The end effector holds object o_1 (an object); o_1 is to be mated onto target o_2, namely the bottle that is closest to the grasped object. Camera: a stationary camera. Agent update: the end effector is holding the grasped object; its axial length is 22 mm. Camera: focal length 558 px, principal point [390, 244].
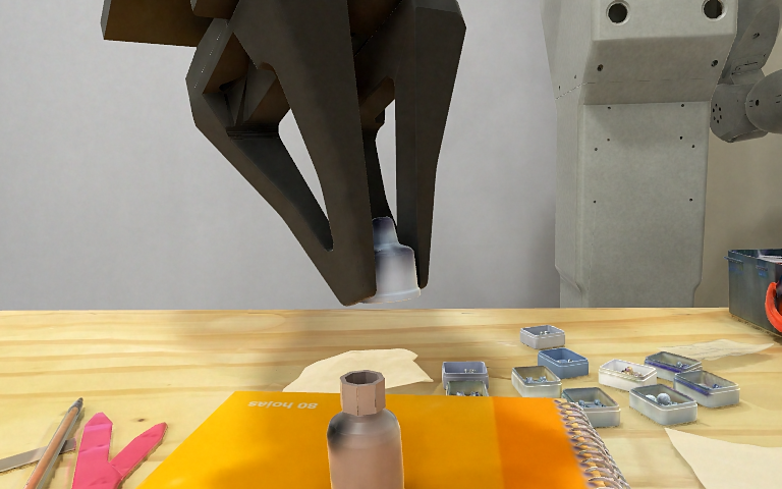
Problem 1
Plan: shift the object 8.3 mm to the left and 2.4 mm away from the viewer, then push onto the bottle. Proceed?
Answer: Not yet. Swing the object's top 4.6° to the right and 5.9° toward the viewer, pivoting on its lower end. Then make that move, and slide it straight on.
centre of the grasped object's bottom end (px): [389, 298]
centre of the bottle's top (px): [362, 377]
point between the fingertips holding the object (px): [385, 296]
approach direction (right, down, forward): [0.03, 0.99, 0.13]
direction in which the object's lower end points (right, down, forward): [0.11, 0.99, 0.03]
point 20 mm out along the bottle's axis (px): [359, 308]
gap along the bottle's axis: 23.0 mm
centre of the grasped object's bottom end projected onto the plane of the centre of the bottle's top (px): [391, 379]
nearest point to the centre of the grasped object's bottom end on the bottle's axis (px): [359, 297]
